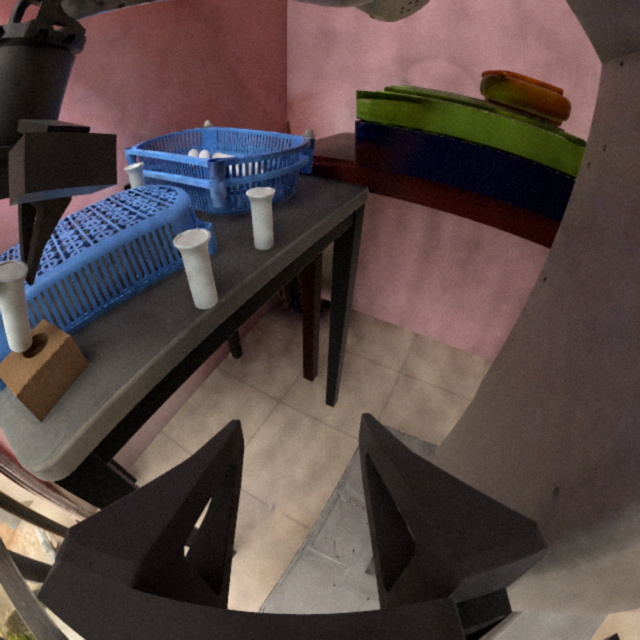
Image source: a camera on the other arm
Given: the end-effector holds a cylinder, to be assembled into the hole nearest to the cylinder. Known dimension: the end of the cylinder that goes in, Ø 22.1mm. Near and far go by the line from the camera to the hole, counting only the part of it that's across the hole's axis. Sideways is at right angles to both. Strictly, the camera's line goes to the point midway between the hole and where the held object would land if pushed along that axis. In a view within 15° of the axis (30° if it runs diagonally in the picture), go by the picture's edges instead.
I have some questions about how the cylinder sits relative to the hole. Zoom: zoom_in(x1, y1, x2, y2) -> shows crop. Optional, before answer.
zoom_in(0, 240, 160, 400)
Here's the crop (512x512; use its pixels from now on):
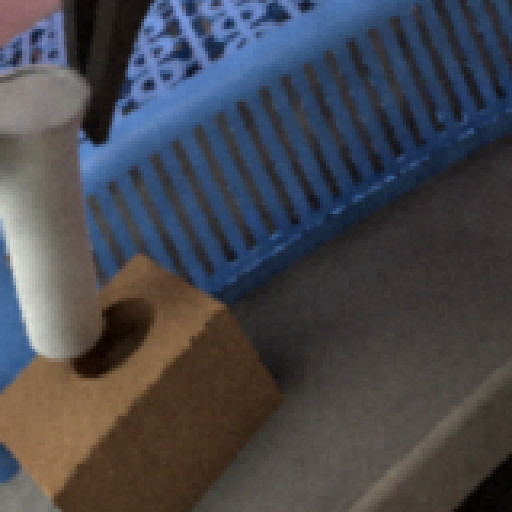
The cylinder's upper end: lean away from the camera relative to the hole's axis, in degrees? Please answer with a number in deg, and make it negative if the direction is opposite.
-16
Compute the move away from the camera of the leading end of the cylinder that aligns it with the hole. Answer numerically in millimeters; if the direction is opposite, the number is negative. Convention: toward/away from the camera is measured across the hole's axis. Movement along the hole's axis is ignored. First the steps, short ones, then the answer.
Leading end at x=66, y=330, hole at x=112, y=336
Gap along the axis ≈ 6.0 mm
Pushed straight in, it lands at x=78, y=347
Its miss has a component of 15.1 px away from the camera
Scale that way ≈ 1.86 px/mm
Offset = 15.1 / 1.86 = 8.1 mm
Answer: -8.1
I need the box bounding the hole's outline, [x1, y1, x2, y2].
[71, 296, 154, 378]
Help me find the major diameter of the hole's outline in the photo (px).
103
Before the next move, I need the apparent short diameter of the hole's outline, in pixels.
52
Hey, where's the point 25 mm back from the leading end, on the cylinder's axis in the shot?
x=50, y=250
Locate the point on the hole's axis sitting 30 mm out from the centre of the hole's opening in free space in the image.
x=53, y=245
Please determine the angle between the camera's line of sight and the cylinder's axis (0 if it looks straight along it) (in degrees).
50
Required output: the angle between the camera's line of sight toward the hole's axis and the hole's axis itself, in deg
61
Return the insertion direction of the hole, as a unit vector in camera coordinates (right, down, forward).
[-0.03, 0.74, 0.67]
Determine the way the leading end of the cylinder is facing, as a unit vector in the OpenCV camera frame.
[-0.40, 0.78, 0.48]
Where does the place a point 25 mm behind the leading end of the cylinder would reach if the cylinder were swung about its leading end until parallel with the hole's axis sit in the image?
x=17, y=255
